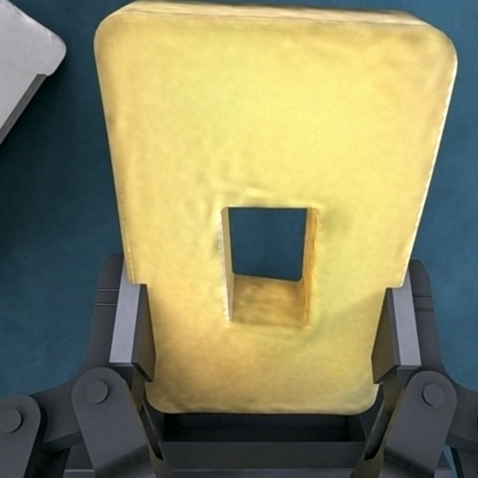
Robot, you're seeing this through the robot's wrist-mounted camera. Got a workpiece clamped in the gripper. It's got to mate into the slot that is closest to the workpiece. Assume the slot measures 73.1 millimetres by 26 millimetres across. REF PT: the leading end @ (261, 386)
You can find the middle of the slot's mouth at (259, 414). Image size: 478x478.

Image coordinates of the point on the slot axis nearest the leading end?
(261, 378)
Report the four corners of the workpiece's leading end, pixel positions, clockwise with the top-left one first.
(170, 359), (350, 361), (362, 417), (159, 416)
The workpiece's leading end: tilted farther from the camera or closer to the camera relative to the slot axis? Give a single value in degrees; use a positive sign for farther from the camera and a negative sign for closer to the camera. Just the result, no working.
9
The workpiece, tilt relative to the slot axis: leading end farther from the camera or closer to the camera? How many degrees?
9° farther
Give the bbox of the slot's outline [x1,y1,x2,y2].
[151, 390, 366, 441]
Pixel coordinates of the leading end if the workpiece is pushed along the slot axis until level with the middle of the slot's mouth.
(259, 423)
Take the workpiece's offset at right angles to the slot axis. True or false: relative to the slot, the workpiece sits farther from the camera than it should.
False
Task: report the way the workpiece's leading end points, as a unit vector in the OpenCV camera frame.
[-0.04, 0.82, 0.57]
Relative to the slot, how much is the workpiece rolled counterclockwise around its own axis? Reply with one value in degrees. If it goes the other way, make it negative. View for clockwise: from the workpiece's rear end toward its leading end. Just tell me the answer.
-1
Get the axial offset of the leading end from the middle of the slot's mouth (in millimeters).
16.4
